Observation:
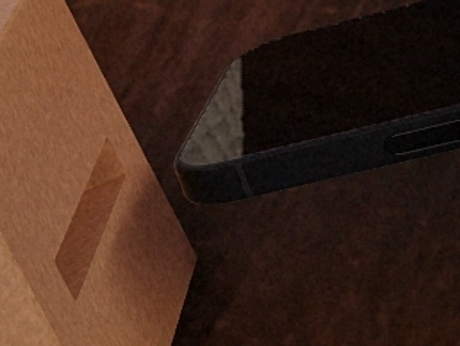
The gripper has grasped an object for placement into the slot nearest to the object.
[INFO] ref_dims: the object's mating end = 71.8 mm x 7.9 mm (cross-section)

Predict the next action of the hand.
Tilt the object's rear end 9 deg toward the top of the picture and 5 deg to the far side, pivoting on its leading end. Move the object 7 mm toward the bottom of the picture. Then slide it straight in.
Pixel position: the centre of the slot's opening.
(92,214)
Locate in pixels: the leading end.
(205,127)
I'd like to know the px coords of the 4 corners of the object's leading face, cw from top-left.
(228,58), (240,92), (179,203), (166,166)
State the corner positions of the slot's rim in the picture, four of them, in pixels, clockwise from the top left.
(107,135), (126,172), (75,302), (53,261)
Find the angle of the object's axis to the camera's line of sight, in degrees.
72
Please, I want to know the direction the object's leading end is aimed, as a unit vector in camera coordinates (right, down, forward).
[-0.91, 0.21, 0.36]
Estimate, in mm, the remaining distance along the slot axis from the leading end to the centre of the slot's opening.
29 mm
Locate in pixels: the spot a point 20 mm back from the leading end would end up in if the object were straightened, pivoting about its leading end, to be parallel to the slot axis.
(296,88)
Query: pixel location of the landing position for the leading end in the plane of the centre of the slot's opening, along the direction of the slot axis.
(78,183)
